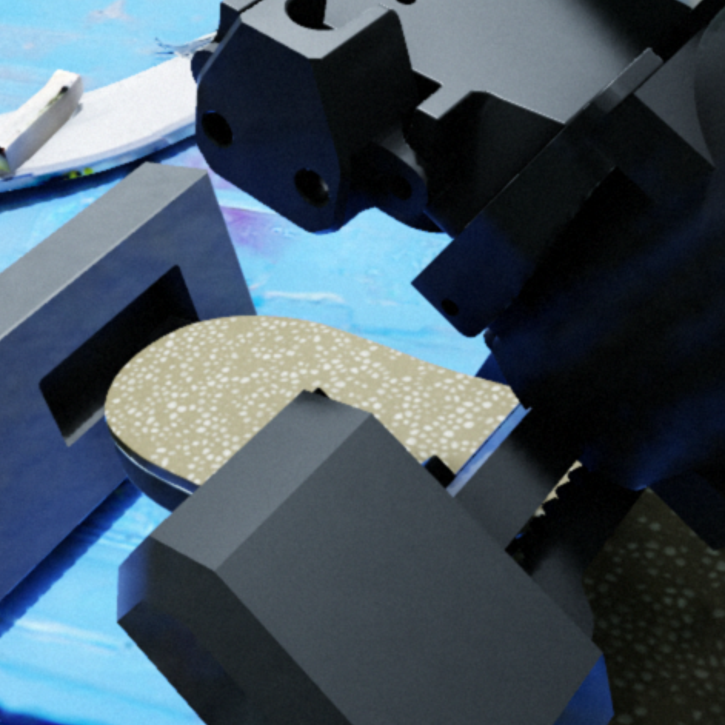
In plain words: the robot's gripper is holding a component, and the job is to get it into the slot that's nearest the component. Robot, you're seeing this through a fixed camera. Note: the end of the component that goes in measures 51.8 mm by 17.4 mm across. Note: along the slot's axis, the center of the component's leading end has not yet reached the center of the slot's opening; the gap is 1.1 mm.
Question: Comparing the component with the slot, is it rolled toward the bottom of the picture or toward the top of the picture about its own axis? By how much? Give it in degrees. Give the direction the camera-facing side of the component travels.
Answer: 1° up
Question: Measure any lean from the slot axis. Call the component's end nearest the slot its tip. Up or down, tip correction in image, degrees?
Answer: Down 7°
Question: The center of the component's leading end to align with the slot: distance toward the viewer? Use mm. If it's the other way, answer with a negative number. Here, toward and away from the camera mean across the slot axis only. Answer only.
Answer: 10.2
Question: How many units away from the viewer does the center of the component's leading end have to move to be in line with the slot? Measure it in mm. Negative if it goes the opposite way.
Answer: -10.2
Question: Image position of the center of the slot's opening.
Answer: (124, 352)
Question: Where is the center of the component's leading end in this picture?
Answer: (147, 372)
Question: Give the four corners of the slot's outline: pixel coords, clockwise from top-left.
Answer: (36, 382), (177, 262), (201, 325), (68, 448)
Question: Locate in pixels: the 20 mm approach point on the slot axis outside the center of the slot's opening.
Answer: (174, 367)
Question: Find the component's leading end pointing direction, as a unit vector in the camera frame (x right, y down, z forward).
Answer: [-0.68, -0.26, 0.69]
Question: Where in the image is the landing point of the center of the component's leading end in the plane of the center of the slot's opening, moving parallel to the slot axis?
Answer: (145, 371)
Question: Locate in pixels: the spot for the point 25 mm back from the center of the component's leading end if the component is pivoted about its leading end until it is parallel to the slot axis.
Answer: (210, 391)
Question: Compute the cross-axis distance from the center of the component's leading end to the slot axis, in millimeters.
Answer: 10.8
